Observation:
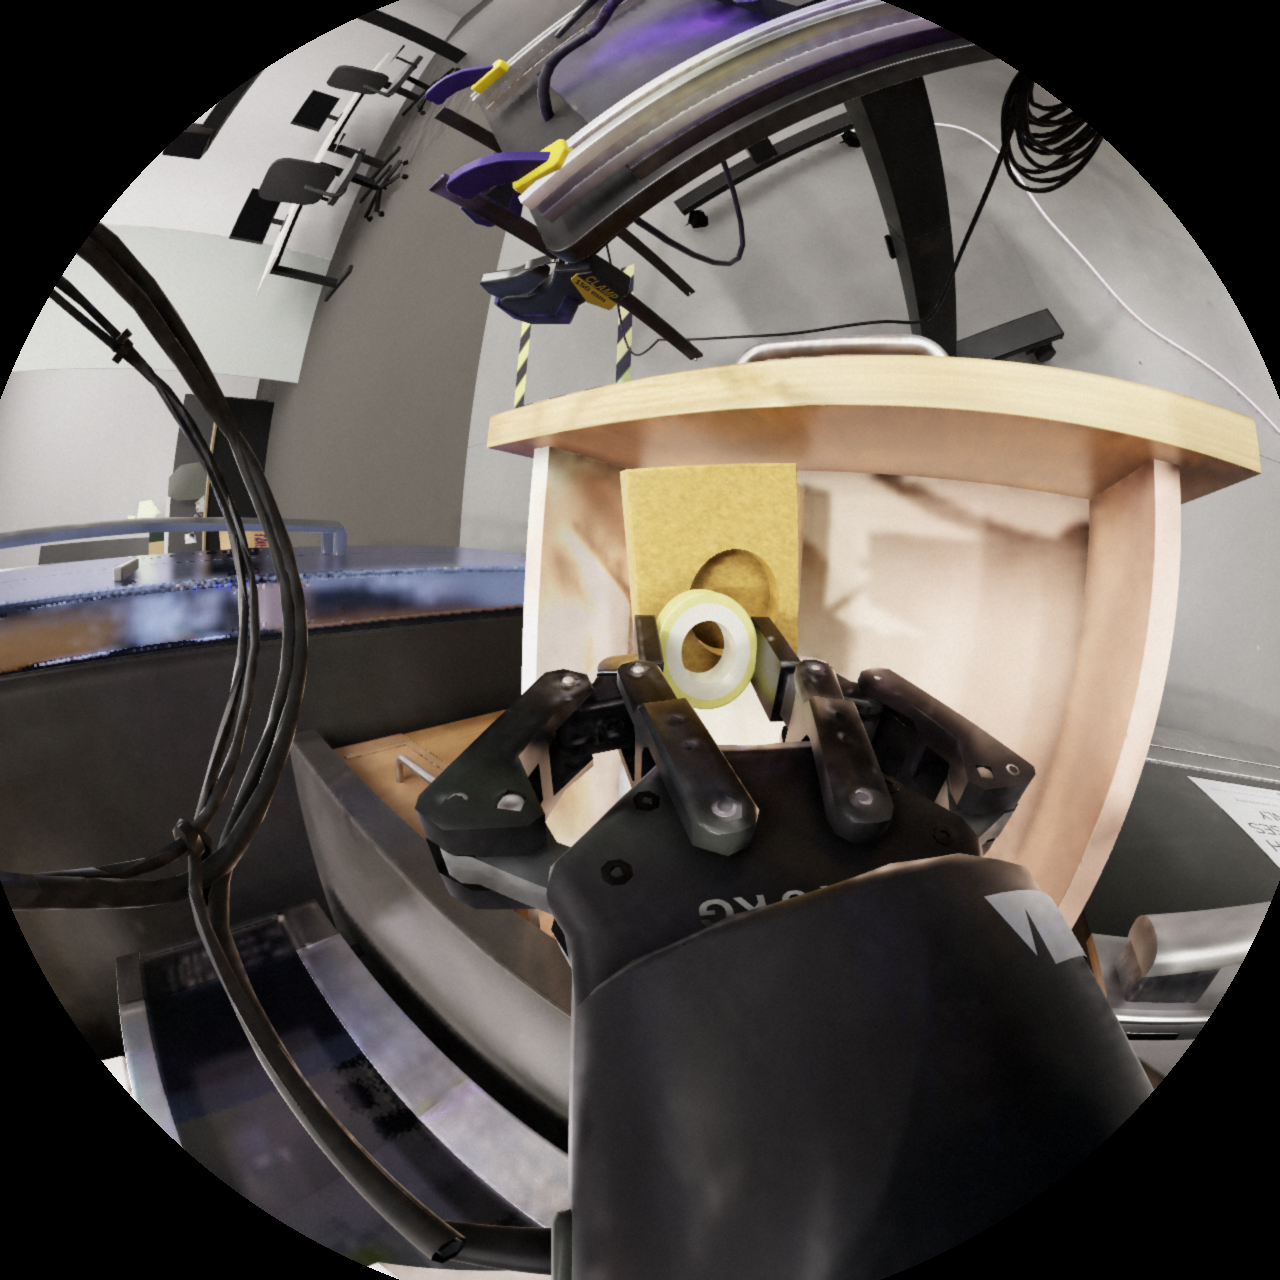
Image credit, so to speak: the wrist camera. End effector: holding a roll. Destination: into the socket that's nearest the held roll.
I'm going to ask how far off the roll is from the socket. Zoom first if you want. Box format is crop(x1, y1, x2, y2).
crop(550, 430, 840, 720)
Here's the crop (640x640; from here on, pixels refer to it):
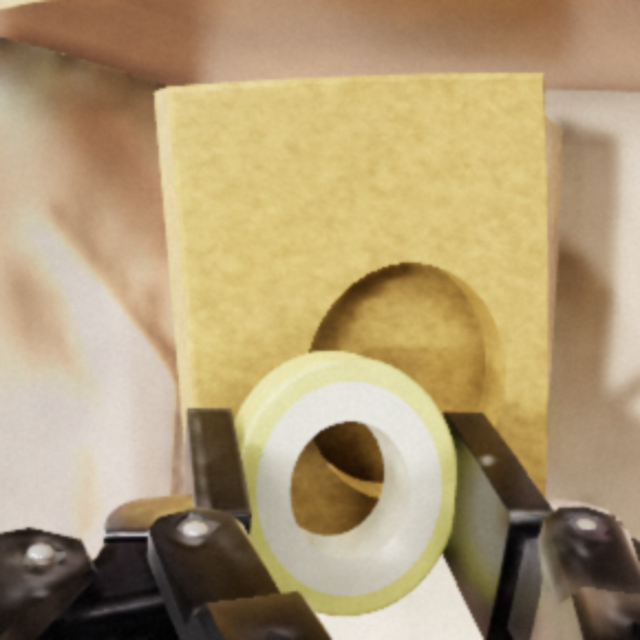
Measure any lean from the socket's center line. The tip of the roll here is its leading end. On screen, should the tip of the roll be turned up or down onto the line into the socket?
up
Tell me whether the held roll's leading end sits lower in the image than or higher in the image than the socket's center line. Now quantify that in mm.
Lower, 12 mm
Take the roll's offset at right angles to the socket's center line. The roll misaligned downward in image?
Yes
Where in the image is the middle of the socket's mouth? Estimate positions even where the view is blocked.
[407, 385]
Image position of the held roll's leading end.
[329, 473]
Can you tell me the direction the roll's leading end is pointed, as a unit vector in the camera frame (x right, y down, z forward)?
[-0.06, -0.19, 0.98]
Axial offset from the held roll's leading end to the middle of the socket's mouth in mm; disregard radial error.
11 mm
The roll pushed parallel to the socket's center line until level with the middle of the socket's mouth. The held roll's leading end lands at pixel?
[314, 453]
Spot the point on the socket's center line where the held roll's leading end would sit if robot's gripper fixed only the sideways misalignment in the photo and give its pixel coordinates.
[428, 401]
